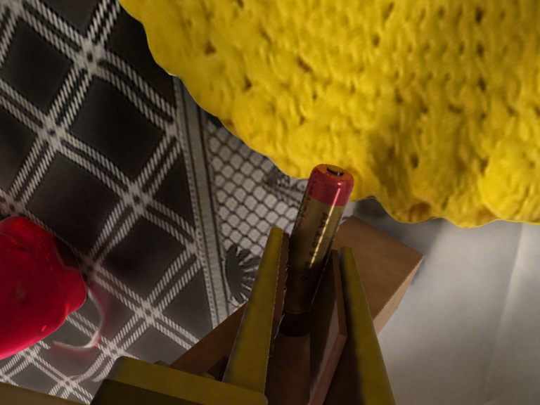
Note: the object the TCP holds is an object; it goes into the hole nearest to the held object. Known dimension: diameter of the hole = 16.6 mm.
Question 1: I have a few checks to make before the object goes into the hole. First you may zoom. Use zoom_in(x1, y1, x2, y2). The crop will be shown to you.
zoom_in(190, 130, 440, 380)
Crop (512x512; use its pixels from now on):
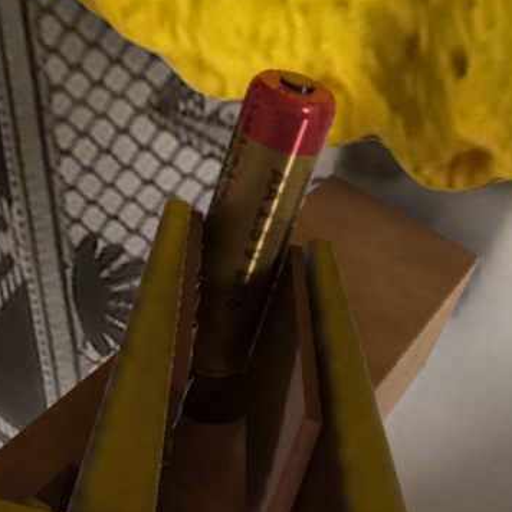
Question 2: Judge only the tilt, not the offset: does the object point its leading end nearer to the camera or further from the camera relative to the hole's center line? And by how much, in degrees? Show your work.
Leading end at (205, 352)
50 mm back along its center line: (299, 79)
If it were straight, that would be at (294, 99)
The difference has a component of 24.3 px further from the camera
At about 3.17 px/mm, that's 24.3 / 3.17 = 7.7 mm
Its rear end leans asin(7.7 / 50) = 9° that way, so its leading end points nearer to the camera
Answer: nearer, 9°
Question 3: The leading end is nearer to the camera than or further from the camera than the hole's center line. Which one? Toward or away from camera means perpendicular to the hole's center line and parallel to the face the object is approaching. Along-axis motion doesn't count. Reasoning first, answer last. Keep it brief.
Leading end at (205, 352), hole at (204, 385)
Gap along the axis ≈ 4.4 mm
Pushed straight in, it lands at (199, 371)
Its miss has a component of 11.6 px further from the camera
Scale that way ≈ 4.18 px/mm
Offset = 11.6 / 4.18 = 2.8 mm
Answer: further
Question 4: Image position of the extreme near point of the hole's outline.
(192, 420)
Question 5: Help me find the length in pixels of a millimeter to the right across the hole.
6.1
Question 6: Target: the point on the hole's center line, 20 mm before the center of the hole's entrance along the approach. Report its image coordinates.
(236, 296)
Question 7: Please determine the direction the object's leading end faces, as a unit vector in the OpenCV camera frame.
[-0.26, 0.88, 0.40]
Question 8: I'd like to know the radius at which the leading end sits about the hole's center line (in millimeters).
3.2 mm
